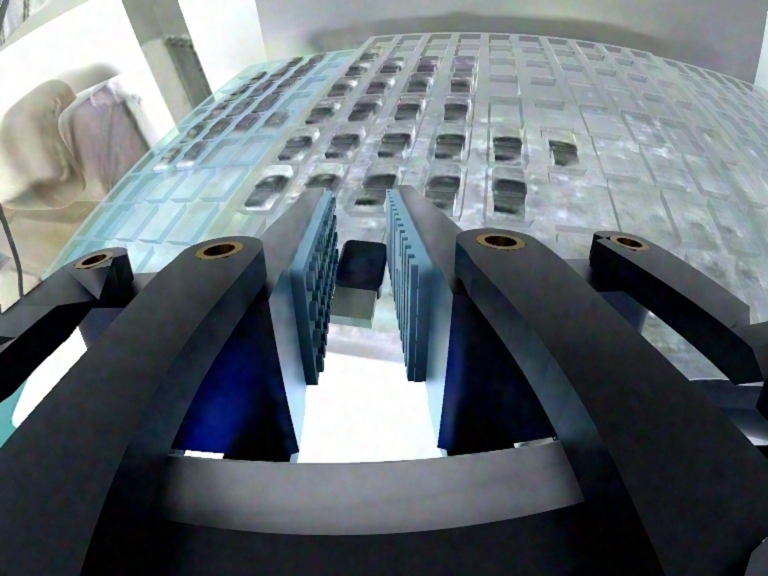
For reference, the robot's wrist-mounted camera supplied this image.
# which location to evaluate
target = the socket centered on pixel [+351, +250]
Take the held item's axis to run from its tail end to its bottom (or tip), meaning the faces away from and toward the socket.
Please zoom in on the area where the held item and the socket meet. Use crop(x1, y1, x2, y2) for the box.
crop(250, 210, 560, 520)
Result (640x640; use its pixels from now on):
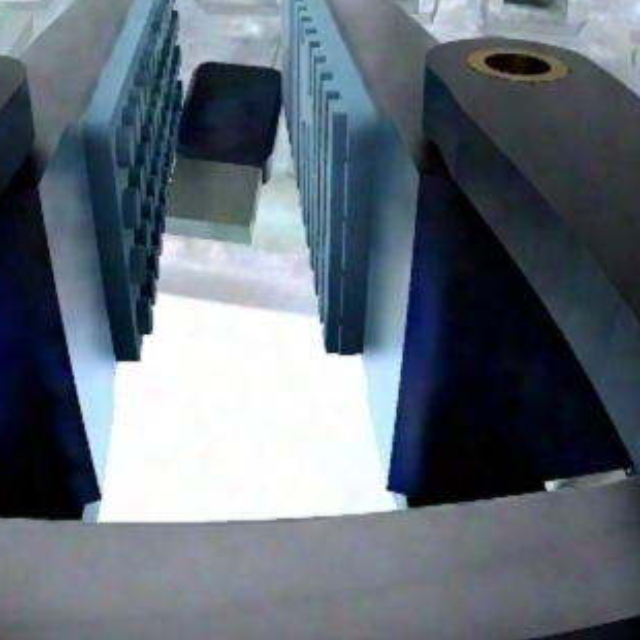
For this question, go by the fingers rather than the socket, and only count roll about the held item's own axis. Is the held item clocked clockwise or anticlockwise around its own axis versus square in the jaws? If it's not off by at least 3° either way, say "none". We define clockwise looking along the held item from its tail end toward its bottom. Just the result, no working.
clockwise
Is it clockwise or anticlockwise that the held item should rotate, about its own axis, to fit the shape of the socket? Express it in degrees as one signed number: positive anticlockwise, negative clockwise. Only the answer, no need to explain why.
-5
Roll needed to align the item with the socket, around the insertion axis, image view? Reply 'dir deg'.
cw 5
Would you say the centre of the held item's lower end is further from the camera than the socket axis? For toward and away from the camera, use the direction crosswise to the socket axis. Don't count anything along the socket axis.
no
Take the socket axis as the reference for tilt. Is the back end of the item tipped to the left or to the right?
right
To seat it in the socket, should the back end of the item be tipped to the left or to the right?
left
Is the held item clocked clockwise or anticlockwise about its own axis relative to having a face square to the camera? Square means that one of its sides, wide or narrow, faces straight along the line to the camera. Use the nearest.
clockwise
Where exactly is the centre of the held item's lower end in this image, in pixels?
[226, 162]
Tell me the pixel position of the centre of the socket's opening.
[209, 83]
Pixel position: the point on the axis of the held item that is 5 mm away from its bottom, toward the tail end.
[225, 141]
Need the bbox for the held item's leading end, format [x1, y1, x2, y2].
[167, 90, 284, 250]
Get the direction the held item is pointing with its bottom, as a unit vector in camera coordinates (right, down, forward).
[-0.01, 0.62, 0.79]
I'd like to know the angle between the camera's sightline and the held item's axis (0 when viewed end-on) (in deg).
38°
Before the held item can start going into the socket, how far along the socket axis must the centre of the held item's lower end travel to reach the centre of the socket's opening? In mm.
5 mm
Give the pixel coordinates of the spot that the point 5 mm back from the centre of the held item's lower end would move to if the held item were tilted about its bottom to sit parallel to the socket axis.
[219, 141]
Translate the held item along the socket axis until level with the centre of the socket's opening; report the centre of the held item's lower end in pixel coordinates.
[233, 184]
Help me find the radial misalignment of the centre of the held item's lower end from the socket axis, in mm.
23 mm
